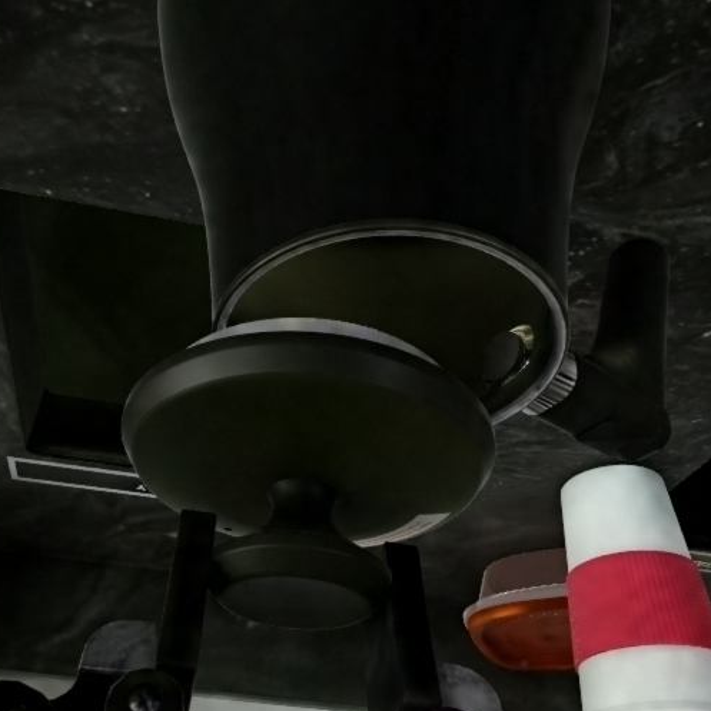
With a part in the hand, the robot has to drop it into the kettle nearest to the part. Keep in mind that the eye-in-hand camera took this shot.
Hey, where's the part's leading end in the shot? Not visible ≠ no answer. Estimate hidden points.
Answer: [309, 412]
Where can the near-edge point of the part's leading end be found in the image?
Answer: [303, 315]
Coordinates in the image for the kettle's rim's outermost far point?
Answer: [380, 444]
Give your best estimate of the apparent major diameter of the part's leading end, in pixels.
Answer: 300 px
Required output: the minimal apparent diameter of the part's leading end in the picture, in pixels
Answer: 166 px
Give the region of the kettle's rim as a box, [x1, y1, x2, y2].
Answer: [222, 237, 557, 444]
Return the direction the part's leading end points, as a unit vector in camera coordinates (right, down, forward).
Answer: [0.07, -0.80, 0.60]
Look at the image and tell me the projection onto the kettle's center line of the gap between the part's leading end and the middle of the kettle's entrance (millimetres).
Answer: 11.0 mm
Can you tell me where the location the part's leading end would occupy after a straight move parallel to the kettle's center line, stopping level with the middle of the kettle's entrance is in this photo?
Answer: [311, 375]
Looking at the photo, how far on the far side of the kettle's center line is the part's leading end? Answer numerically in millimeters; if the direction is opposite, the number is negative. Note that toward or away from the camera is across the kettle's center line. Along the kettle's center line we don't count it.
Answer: 6.9
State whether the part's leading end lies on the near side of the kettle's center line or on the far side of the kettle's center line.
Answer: Far side
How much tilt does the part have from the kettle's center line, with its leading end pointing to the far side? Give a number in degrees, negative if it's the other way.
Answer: -0.7
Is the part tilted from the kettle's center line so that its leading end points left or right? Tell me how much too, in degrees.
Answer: Right, 1.5 deg
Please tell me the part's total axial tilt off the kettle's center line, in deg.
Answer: 1.6 deg
